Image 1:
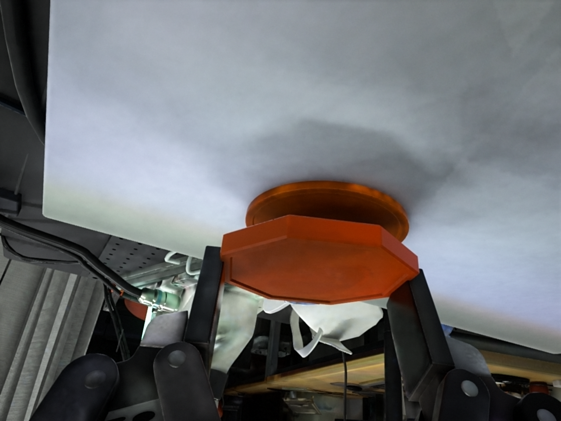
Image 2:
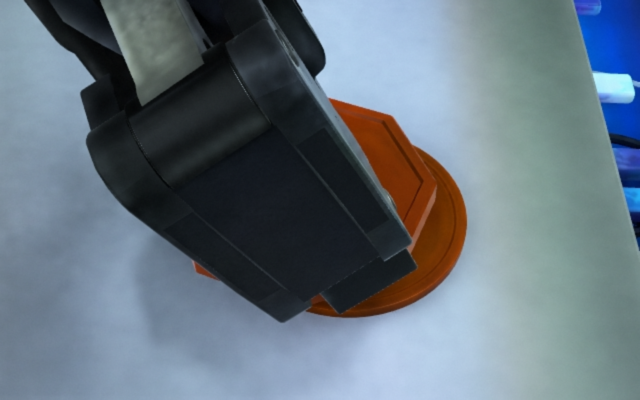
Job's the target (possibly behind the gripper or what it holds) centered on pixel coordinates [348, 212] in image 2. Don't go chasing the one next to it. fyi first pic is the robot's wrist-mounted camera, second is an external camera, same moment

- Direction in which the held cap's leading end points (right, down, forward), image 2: [0.02, 0.66, 0.75]
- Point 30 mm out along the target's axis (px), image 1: [321, 302]
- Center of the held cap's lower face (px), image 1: [314, 258]
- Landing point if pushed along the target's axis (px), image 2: [302, 245]

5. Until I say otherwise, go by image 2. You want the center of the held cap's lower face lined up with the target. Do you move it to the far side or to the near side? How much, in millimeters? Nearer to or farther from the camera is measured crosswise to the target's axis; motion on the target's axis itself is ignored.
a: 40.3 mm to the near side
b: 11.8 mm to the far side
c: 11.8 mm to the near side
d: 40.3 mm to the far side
b

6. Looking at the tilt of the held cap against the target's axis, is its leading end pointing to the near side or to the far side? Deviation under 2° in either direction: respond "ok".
ok
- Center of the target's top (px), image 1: [324, 230]
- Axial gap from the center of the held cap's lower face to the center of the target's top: 19.3 mm
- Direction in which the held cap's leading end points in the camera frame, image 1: [0.08, -0.88, 0.48]
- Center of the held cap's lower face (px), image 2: [300, 198]
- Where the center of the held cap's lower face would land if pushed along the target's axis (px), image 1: [317, 210]
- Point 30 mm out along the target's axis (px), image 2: [350, 136]

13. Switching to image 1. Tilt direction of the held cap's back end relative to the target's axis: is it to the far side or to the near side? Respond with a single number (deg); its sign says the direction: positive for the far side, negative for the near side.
0

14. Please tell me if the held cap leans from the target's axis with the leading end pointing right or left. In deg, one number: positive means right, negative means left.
-1

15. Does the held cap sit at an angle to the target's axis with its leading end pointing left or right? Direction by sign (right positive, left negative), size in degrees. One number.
-1
